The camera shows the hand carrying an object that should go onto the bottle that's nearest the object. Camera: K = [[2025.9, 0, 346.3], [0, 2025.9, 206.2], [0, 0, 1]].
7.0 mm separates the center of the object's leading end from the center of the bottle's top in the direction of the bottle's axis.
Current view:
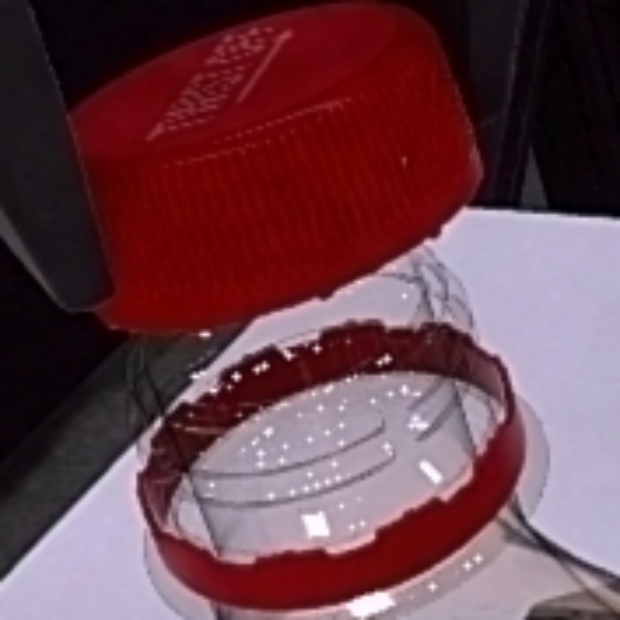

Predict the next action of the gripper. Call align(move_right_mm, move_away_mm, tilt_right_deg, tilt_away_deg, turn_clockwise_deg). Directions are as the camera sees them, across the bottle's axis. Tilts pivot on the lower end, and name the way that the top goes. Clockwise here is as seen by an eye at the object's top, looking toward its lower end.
align(-2.4, 1.7, 1, -7, 0)
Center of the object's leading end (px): (286,234)
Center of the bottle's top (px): (280,313)
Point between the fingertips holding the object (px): (264,190)
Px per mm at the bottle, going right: 13.5
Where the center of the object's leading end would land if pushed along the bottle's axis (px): (314,313)
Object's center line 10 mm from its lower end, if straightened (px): (244,113)
